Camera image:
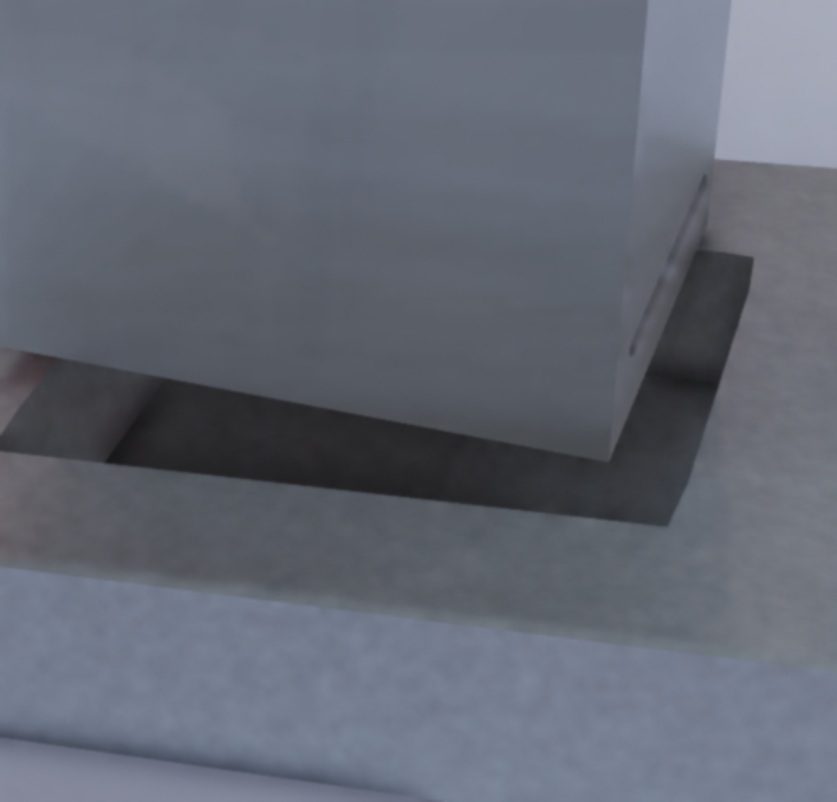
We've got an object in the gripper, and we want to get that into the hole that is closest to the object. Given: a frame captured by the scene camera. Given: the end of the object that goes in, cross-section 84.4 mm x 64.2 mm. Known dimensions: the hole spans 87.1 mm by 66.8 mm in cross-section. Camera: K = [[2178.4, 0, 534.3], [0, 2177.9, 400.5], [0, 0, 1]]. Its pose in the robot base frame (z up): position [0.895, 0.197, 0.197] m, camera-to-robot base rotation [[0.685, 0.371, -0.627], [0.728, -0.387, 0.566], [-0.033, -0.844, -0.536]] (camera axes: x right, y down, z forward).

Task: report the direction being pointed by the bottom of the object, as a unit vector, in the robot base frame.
[-0.07, -0.05, -1.00]
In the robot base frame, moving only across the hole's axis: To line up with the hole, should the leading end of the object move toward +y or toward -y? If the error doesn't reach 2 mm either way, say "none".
-y
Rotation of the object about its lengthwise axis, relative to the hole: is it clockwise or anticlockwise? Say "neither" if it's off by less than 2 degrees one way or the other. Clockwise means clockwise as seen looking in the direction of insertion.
neither
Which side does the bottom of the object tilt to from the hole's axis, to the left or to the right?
left
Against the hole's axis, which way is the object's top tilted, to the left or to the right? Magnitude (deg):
5 degrees right
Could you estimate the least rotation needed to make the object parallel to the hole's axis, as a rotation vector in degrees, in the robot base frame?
[3, -4, 0]
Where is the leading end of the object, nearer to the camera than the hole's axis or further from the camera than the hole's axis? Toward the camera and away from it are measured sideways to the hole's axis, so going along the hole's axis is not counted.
further
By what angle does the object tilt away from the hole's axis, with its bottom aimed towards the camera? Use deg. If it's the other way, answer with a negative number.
-1
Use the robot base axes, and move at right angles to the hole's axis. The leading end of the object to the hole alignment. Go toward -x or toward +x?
+x
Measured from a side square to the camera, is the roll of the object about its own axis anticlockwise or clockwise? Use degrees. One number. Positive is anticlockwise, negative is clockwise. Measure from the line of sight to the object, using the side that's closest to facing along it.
-18
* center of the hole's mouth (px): [396, 346]
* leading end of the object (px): [363, 279]
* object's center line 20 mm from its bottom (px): [364, 146]
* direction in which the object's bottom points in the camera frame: [-0.05, 0.84, 0.55]
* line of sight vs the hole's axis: 59 degrees
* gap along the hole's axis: 4.7 mm
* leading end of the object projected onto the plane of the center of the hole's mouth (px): [366, 309]
